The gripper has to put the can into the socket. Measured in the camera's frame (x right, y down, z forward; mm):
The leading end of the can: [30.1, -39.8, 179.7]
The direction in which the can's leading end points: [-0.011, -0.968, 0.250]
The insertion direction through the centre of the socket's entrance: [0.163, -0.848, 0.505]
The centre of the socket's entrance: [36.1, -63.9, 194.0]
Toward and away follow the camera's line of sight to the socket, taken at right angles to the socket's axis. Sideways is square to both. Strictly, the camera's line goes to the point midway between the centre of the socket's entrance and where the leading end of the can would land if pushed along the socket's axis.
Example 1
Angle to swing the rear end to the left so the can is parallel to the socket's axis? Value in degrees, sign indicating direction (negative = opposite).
8

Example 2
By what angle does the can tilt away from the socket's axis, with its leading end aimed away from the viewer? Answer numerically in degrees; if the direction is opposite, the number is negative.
-17

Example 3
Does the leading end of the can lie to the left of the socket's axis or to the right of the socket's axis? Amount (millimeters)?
left, 1.3 mm
